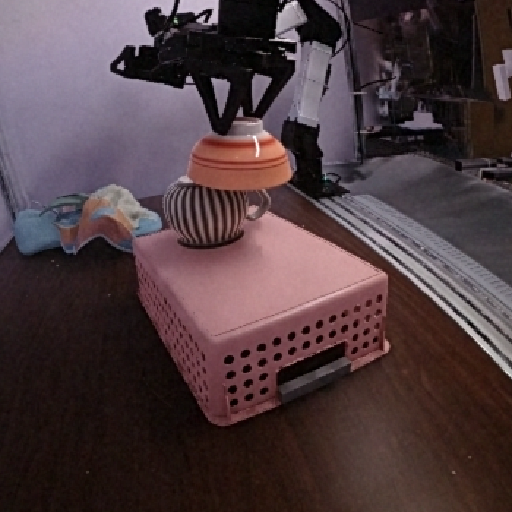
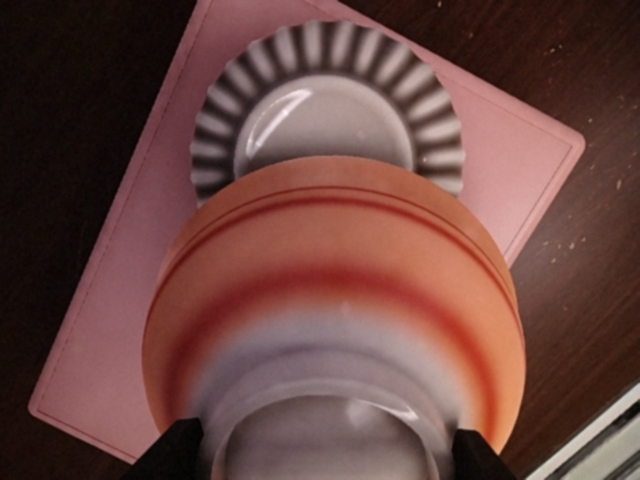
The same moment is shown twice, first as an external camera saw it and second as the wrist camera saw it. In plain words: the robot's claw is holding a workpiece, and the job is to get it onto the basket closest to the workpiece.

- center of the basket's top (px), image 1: [240, 251]
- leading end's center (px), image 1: [239, 173]
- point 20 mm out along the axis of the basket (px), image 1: [238, 234]
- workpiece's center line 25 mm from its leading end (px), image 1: [238, 151]
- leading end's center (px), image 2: [331, 335]
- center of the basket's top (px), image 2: [280, 290]
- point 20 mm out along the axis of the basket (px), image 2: [274, 303]
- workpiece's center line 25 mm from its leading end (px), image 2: [329, 383]
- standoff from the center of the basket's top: 80.3 mm
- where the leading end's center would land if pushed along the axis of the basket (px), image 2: [336, 271]
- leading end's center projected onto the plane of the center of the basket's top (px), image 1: [247, 240]
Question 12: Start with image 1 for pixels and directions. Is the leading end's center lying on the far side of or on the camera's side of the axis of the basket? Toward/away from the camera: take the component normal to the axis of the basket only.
far side
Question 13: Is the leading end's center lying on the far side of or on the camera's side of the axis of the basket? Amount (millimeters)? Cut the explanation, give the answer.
28.8 mm to the far side
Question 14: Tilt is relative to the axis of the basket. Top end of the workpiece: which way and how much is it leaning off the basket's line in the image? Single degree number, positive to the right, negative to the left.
6°
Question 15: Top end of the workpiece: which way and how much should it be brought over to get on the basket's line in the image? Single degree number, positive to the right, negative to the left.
-6°
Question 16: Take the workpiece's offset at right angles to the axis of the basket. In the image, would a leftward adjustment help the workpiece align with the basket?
Yes
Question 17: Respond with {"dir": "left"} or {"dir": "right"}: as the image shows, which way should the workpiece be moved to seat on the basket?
{"dir": "left"}
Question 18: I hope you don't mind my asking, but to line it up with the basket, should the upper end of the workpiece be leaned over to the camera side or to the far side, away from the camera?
Far side
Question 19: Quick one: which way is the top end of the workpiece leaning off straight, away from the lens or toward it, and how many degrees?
Toward the lens, 5°
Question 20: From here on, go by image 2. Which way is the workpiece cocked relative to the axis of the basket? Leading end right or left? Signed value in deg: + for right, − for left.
-2
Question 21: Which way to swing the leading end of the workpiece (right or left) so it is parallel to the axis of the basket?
right
